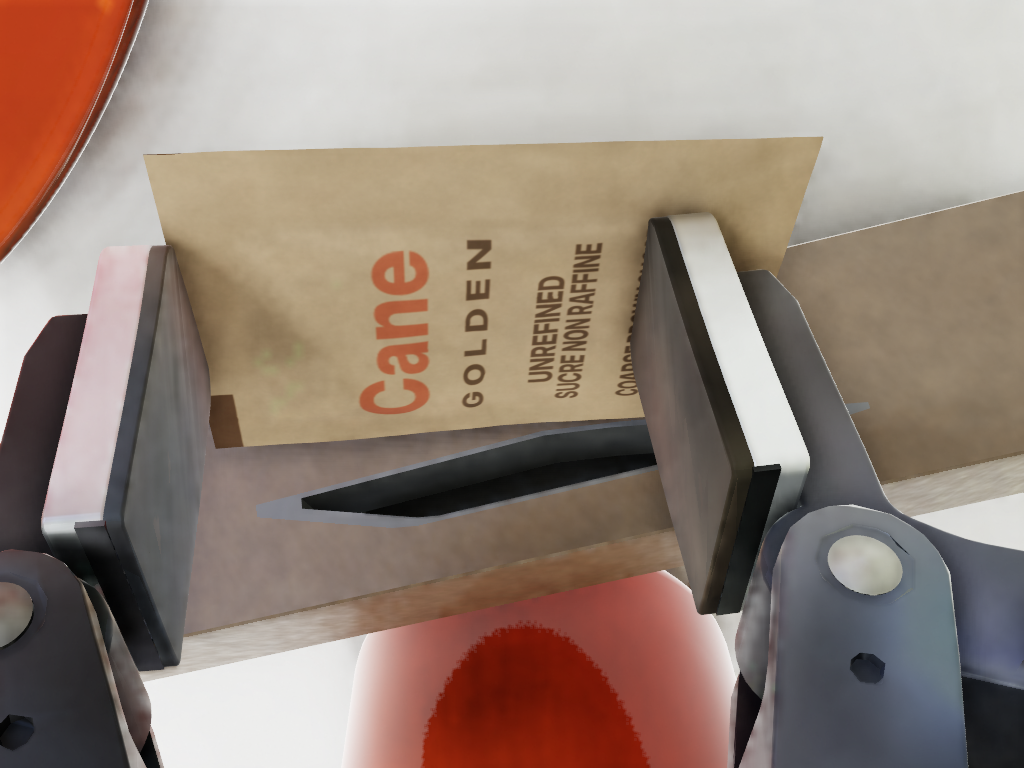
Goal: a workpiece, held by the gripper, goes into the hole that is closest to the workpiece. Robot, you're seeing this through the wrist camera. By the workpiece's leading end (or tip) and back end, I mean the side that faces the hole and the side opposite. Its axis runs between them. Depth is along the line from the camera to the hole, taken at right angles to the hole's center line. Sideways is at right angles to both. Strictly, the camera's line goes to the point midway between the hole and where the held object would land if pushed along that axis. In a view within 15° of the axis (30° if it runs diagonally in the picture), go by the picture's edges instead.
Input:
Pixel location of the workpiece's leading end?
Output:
(481, 428)
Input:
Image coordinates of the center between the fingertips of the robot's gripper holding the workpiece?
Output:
(421, 272)
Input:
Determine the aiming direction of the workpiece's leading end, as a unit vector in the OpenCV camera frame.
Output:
[-0.05, 0.66, 0.75]
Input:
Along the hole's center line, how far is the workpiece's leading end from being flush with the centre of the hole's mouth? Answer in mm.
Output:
12.4 mm
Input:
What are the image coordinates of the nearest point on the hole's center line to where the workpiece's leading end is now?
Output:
(538, 426)
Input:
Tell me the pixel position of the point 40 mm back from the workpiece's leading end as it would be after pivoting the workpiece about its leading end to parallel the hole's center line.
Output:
(391, 264)
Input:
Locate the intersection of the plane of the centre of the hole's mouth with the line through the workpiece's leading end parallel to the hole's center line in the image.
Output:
(500, 462)
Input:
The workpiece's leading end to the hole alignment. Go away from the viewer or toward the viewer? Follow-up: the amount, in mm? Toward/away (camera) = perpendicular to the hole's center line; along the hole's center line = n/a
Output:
toward, 3.1 mm
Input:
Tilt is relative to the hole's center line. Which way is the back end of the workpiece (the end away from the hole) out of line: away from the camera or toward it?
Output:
Away from the camera
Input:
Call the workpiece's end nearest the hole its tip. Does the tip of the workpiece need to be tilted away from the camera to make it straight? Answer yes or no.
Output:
yes
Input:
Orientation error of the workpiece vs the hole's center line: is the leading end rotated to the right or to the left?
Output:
left
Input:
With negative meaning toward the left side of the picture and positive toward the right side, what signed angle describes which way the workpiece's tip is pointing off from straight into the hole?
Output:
-18.6°
